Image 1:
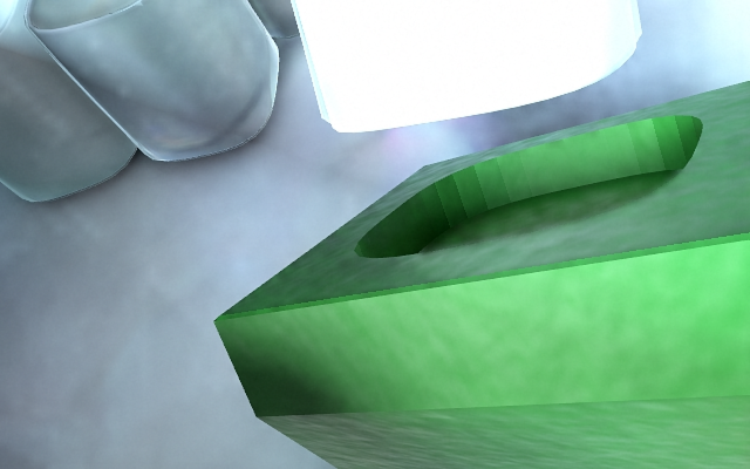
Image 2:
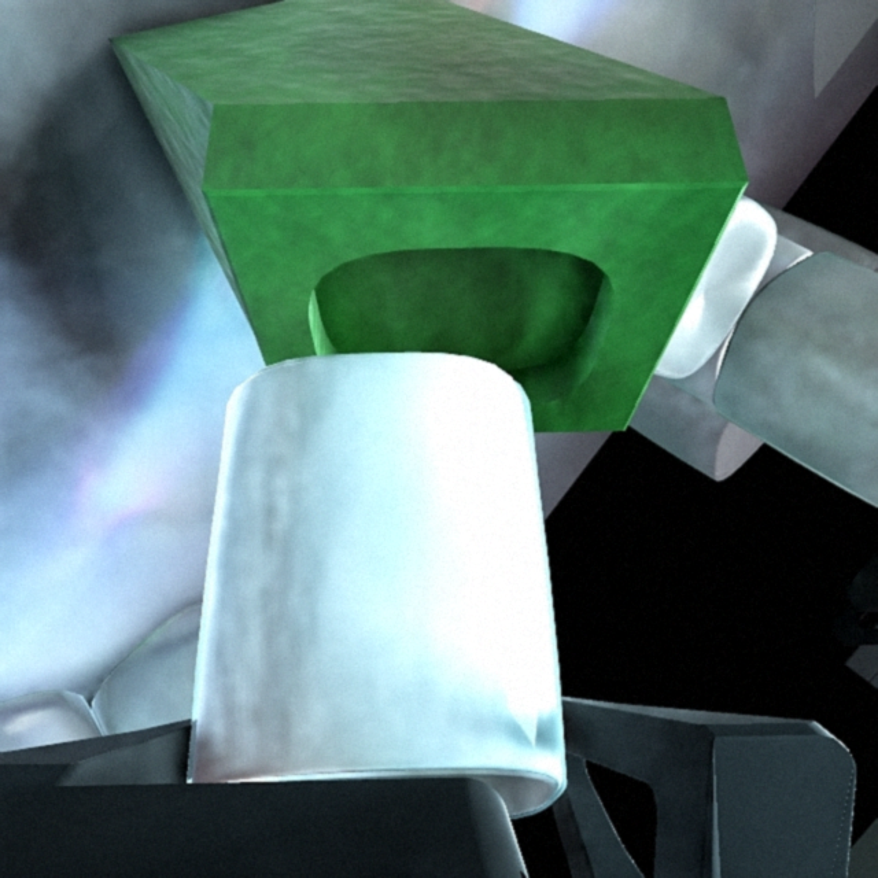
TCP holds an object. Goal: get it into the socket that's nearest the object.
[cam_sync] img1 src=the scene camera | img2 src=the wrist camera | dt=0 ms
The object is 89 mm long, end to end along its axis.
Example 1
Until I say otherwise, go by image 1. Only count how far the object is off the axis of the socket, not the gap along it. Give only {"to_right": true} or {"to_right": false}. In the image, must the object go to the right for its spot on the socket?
{"to_right": true}
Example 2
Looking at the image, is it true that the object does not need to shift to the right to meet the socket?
No
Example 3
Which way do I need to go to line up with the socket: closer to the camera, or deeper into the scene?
Closer to the camera.
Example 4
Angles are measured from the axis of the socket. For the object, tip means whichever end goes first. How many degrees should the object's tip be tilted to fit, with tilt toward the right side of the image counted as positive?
6°
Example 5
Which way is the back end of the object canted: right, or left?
It's canted right.
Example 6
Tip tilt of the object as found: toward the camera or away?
As found, the tip is tilted 3° away from the camera.
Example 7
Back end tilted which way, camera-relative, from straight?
Toward the camera.
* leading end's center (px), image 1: (485, 87)
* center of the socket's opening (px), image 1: (525, 181)
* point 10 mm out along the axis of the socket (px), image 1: (512, 142)
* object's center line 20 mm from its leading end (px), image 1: (468, 9)
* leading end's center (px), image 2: (383, 438)
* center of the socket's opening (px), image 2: (459, 344)
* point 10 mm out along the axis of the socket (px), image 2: (461, 376)
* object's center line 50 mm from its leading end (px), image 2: (383, 621)
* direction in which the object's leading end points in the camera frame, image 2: [-0.04, -0.84, 0.55]
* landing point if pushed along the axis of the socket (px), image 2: (383, 367)
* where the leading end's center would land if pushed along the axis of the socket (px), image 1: (510, 165)
